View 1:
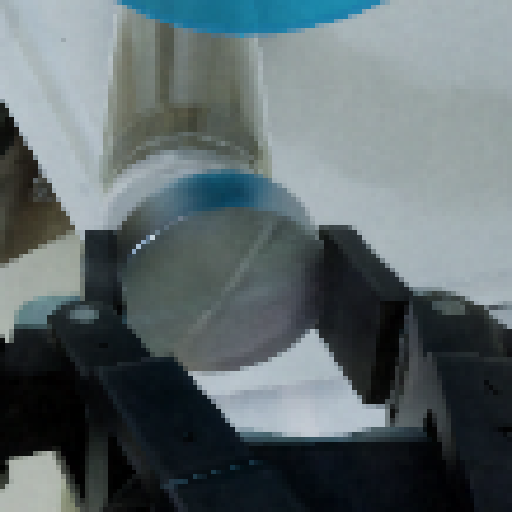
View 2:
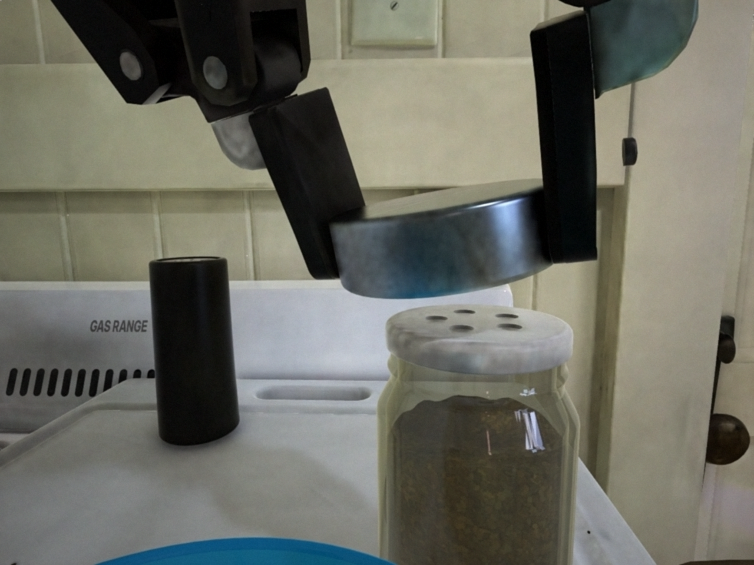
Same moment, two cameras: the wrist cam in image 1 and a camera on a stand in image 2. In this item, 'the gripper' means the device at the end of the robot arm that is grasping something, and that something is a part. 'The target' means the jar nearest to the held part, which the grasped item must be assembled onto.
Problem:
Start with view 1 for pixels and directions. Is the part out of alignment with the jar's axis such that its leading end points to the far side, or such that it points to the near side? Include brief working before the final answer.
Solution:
If it were straight, the part would be seen about 47° from end-on
It's seen about 38° from end-on
Its tail end leans 47 - 38 = 9° to the near side, so its leading end points to the far side
Final answer: Far side
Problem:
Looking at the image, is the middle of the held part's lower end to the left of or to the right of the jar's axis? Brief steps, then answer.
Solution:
Leading end at [211, 257], jar at [185, 229]
Gap along the axis ≈ 11.9 mm
Pushed straight on, it lands at [210, 219]
Its miss has a component of 25.1 px right
Scale that way ≈ 4.4 px/mm
Offset = 25.1 / 4.4 = 5.7 mm
Final answer: Right
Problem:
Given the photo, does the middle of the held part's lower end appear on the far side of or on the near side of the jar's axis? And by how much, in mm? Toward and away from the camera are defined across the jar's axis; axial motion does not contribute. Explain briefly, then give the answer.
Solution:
View 1: leading end at [211, 257], jar at [185, 229]
View 2: leading end at [446, 265], jar at [475, 319]
Let g be the gap along the axis, d the offset away from view 1's camera, and s the offset to the right in view 1
s ≈ 5.7 mm
In view 1 it looks 6.3 mm out along the axis: 0.7 g + 0.71 d - 0.02 s = 6.3
In view 2 it looks 11.2 mm out along the axis: 0.98 g + 0.22 d + 0.02 s = 11.2
Solving: g = 11.9 mm, d = -2.7 mm
Final answer: Near side, 2.7 mm
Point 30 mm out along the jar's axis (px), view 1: [186, 331]
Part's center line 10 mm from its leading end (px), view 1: [218, 286]
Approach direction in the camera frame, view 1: [0.09, -0.76, 0.65]
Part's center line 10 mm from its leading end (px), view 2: [439, 217]
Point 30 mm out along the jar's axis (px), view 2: [477, 176]
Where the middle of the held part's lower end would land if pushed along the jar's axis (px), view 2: [446, 320]
